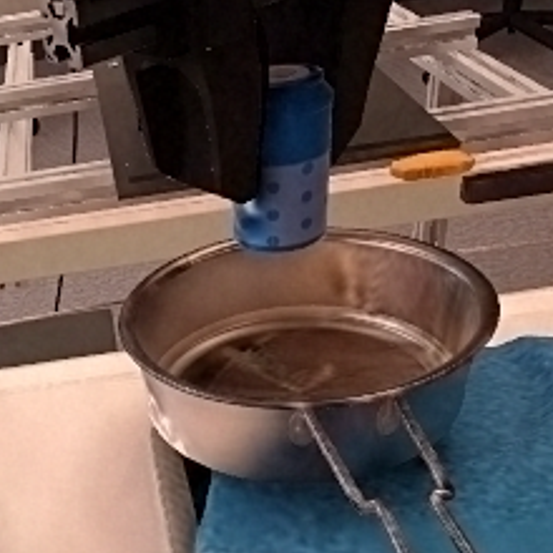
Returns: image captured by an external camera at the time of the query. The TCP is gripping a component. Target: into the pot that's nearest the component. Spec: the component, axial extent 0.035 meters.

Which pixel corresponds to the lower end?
[279, 233]

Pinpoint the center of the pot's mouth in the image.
[299, 302]

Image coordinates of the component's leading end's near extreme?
[278, 254]

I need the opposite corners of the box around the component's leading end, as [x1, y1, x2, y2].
[233, 215, 326, 254]

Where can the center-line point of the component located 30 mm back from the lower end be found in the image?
[279, 97]

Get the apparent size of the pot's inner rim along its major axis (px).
351 px

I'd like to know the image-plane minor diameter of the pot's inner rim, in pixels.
165 px

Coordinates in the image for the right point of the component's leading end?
[326, 231]

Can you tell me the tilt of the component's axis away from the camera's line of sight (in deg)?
66°

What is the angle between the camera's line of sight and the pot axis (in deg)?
63°

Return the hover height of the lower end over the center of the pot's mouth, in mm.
26.2 mm

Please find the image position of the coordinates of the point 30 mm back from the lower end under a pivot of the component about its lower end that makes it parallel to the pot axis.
[279, 97]

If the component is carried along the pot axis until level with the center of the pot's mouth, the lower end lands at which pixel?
[279, 333]

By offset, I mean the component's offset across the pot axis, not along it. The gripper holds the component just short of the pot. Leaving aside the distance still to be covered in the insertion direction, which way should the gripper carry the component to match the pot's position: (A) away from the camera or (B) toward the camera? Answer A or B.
A

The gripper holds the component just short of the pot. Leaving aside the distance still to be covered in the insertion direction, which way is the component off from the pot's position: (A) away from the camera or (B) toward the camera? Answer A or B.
B

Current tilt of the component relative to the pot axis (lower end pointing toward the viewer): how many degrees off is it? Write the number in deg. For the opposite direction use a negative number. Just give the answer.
-1

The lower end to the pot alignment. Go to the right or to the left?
Right

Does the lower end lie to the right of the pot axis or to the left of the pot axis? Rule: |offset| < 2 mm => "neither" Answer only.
Left

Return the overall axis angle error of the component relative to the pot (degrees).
1°
